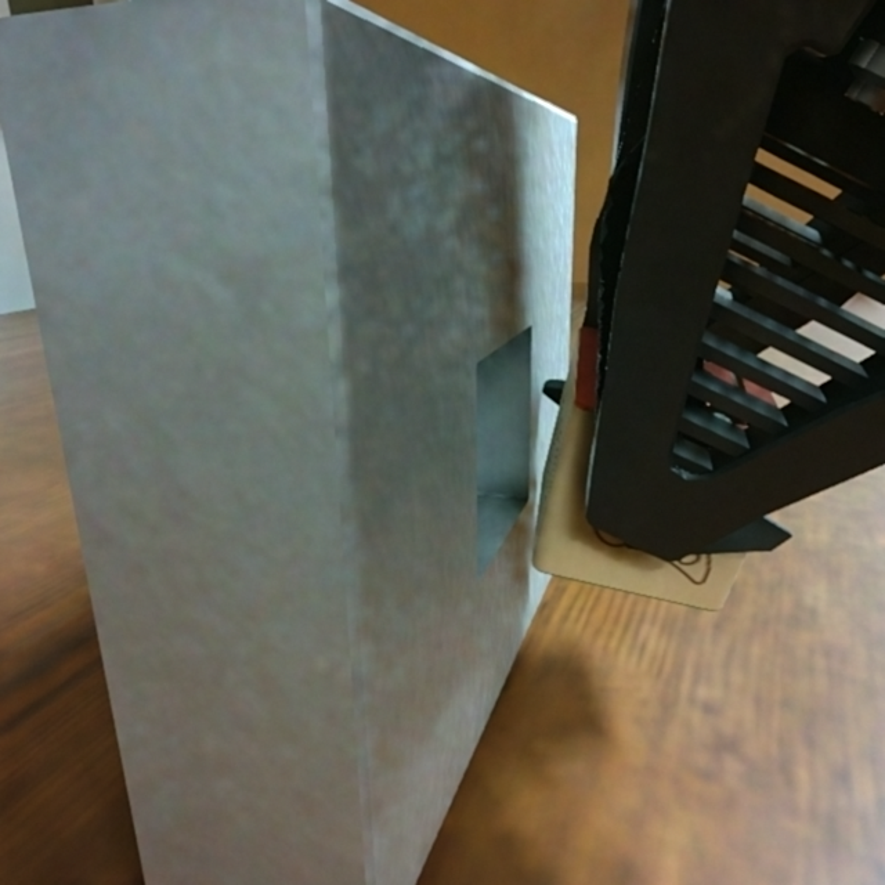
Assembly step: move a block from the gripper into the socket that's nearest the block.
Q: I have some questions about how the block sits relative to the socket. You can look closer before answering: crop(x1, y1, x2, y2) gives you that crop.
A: crop(340, 210, 790, 660)
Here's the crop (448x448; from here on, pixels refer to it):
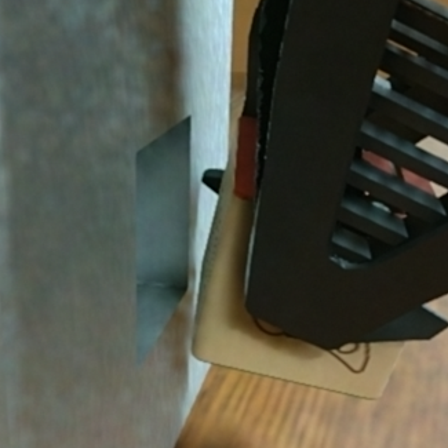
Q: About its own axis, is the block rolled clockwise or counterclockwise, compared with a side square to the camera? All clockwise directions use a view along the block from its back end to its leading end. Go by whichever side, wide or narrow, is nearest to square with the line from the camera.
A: Counterclockwise
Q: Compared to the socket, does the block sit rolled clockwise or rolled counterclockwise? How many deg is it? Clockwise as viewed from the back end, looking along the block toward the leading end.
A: 11° counterclockwise
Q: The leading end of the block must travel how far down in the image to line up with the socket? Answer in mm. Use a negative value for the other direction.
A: +0.8
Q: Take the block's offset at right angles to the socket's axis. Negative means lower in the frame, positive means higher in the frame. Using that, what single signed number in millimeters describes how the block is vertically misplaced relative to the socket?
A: +0.8 mm
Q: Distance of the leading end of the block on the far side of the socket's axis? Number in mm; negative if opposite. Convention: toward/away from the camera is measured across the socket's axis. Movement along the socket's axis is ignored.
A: +6.6
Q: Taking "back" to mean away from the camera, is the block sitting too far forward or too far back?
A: too far back
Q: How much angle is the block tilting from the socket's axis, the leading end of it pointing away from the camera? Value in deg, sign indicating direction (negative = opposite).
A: -14
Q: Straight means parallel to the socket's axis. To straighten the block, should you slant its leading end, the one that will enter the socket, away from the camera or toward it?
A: away
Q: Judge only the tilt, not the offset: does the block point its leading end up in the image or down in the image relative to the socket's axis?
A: Up
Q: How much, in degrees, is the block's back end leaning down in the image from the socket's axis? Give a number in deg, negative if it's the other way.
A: +7
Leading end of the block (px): (214, 231)
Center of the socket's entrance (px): (166, 232)
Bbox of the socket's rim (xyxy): [135, 113, 191, 371]
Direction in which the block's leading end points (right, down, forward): [-0.97, -0.21, 0.09]
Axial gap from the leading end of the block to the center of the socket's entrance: 6.3 mm
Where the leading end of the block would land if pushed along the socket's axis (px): (176, 228)
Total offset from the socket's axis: 6.7 mm
